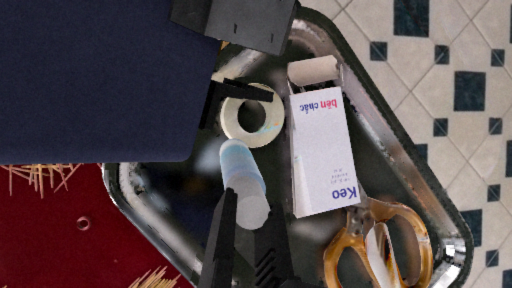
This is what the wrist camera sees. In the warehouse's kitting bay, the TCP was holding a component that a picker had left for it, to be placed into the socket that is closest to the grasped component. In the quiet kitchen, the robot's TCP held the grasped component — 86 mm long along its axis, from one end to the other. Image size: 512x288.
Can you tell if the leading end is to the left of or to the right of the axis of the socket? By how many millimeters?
left, 18 mm

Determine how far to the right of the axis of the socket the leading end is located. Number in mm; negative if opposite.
-18

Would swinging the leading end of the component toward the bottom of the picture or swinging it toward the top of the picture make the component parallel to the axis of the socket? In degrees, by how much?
down, 13°

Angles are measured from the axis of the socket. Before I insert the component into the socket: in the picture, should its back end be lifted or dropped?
Lifted

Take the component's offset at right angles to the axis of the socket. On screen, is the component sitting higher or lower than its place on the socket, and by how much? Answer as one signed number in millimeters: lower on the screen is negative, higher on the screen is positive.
-27 mm

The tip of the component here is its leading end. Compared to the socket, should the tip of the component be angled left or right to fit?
Left.

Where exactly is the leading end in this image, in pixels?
[234, 152]

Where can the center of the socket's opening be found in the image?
[254, 115]

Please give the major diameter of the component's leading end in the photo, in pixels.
29 px

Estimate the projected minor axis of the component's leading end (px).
28 px

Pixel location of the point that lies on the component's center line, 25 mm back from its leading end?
[237, 164]

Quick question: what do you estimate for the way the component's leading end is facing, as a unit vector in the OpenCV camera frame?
[-0.16, -0.28, 0.94]

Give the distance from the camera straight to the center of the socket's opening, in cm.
22.8 cm

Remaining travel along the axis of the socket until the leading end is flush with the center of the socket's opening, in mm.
Can't tell exactly when looking along the axis: roughly 5 to 29 mm. A look from the side would help.

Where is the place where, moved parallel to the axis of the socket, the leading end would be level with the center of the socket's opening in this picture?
[231, 151]
